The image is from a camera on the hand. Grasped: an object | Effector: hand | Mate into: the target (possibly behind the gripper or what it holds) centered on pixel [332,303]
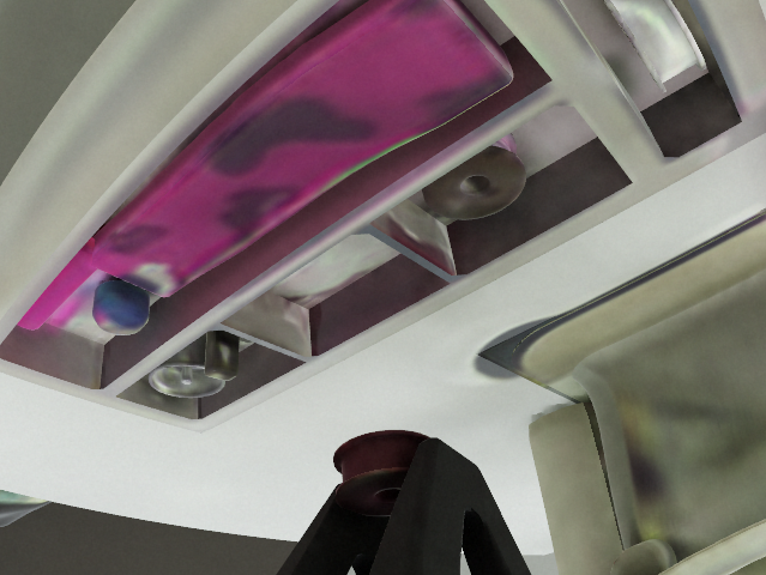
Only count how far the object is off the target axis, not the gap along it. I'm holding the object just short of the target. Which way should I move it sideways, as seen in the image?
Left.
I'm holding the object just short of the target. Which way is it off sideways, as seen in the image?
Right.
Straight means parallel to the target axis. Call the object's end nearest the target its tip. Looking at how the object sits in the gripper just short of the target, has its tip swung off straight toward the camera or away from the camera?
Its tip has swung 9° away from the camera.
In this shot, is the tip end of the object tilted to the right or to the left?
It's tilted to the right.
